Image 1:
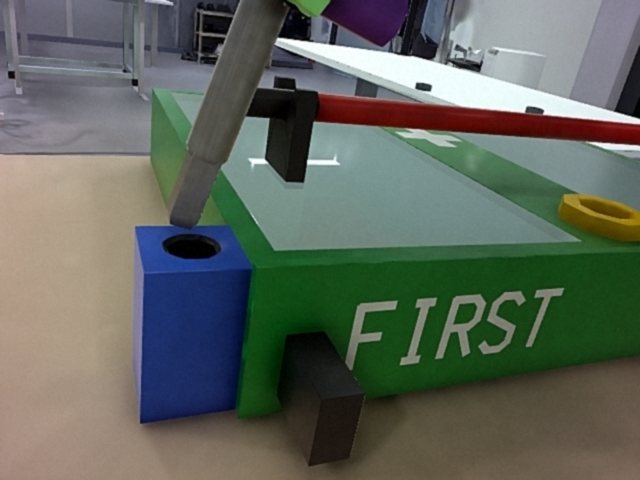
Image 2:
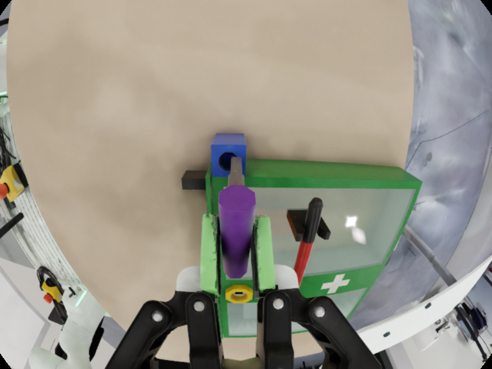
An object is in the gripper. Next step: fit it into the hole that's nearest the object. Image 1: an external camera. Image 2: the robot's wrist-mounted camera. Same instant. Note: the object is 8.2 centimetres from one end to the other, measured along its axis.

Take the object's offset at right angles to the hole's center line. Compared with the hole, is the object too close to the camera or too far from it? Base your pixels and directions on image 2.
Too close
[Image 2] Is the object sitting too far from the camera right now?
No
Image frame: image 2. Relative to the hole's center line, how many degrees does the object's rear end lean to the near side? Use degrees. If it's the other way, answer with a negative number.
-17
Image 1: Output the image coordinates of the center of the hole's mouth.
(192, 246)
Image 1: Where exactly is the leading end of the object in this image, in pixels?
(178, 223)
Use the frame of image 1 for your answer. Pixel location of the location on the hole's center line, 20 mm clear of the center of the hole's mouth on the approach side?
(196, 177)
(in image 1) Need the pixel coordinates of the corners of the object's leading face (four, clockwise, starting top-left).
(165, 214), (188, 221), (192, 231), (168, 225)
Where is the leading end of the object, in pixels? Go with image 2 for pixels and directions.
(236, 159)
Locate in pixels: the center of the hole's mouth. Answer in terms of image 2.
(228, 161)
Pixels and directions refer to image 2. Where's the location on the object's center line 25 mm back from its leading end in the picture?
(236, 180)
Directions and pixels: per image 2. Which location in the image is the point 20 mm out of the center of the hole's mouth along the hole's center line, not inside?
(227, 170)
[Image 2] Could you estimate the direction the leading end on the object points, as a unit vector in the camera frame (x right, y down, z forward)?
[-0.03, -0.67, 0.74]
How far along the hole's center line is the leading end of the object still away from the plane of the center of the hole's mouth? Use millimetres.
4.2 mm
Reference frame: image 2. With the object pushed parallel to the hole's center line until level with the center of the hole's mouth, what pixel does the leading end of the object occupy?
(236, 158)
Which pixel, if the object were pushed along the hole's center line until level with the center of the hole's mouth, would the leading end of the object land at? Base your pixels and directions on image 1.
(178, 236)
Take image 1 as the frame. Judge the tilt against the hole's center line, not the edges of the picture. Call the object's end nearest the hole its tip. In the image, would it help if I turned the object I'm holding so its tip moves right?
Yes
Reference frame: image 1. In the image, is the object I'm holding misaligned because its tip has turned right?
No
